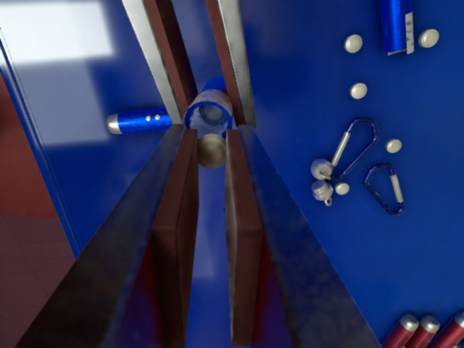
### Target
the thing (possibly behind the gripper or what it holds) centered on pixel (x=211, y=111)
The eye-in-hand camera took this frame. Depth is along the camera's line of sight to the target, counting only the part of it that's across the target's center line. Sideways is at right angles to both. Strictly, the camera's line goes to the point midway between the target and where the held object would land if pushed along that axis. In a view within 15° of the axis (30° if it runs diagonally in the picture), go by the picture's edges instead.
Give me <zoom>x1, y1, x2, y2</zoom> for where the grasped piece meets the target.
<zoom>150, 60, 270, 180</zoom>
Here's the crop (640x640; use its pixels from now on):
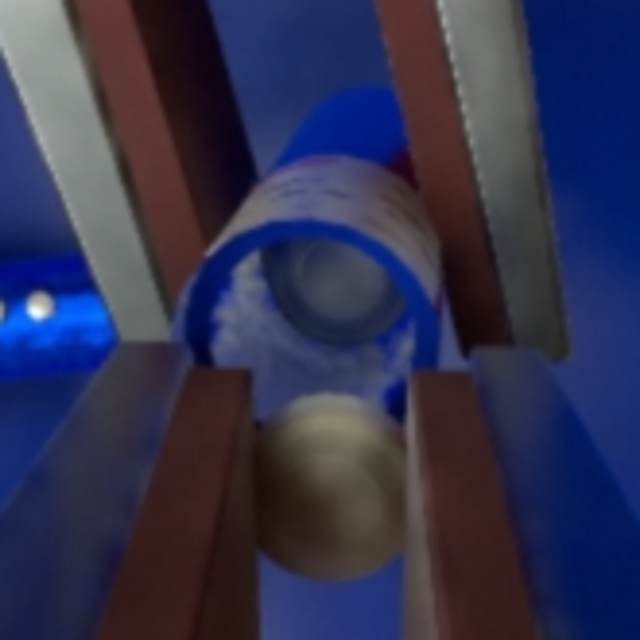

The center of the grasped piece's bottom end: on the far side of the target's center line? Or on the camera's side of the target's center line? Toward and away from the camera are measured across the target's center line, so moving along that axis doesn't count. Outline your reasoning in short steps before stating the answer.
Leading end at x=331, y=477, target at x=330, y=276
Gap along the axis ≈ 17.1 mm
Pushed straight on, it lands at x=361, y=378
Its miss has a component of 82.9 px away from the camera
Scale that way ≈ 16.32 px/mm
Offset = 82.9 / 16.32 = 5.1 mm
Final answer: Far side

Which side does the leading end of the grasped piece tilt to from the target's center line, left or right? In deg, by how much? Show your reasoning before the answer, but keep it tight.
Leading end at x=331, y=477
10 mm back along its center line: x=325, y=558
If it were straight, that would be at x=307, y=558
The difference has a component of 17.0 px right
At about 22.92 px/mm, that's 17.0 / 22.92 = 0.7 mm
Its back end leans asin(0.7 / 10) = 4° that way, so its leading end points left
Final answer: 4° left

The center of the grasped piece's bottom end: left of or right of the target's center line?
Right

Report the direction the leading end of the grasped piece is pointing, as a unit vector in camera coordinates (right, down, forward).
[-0.04, -0.44, 0.90]
